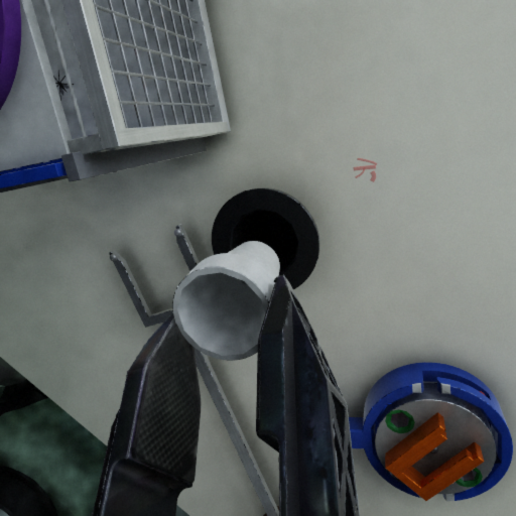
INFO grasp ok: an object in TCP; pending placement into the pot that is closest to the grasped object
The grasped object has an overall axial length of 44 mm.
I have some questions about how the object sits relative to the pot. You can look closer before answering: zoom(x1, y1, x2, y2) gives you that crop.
zoom(140, 160, 340, 360)
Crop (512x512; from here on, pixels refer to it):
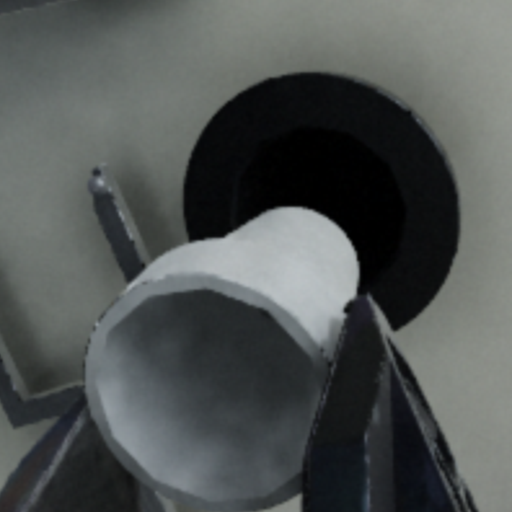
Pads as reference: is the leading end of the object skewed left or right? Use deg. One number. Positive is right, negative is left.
+1
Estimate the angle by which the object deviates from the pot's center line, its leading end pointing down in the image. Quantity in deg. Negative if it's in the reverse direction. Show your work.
Leading end at (296, 267)
30 mm back along its center line: (241, 349)
If it were straight, that would be at (234, 339)
The difference has a component of 9.8 px down in the image
At about 6.95 px/mm, that's 9.8 / 6.95 = 1.4 mm
Its back end leans asin(1.4 / 30) = 3° that way, so its leading end points up in the image
Answer: -3
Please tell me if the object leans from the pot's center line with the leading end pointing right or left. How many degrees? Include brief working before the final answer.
Leading end at (296, 267)
30 mm back along its center line: (241, 349)
If it were straight, that would be at (234, 339)
The difference has a component of 6.8 px right
At about 7.19 px/mm, that's 6.8 / 7.19 = 0.9 mm
Its back end leans asin(0.9 / 30) = 2° that way, so its leading end points left
Answer: 2° left
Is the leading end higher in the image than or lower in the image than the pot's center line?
lower
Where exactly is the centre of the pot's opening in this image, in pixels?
(316, 215)
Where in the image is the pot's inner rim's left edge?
(233, 208)
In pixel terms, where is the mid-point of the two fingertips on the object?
(232, 362)
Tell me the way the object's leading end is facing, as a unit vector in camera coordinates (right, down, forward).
[0.24, -0.35, 0.91]
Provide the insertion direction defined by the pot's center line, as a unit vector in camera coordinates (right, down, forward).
[0.27, -0.30, 0.91]
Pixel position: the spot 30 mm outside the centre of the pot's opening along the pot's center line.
(264, 270)
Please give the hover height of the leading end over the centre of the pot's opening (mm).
22.1
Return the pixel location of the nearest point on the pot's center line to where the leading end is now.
(280, 254)
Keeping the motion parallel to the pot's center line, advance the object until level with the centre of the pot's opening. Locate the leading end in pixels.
(330, 227)
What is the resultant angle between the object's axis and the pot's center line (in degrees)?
3
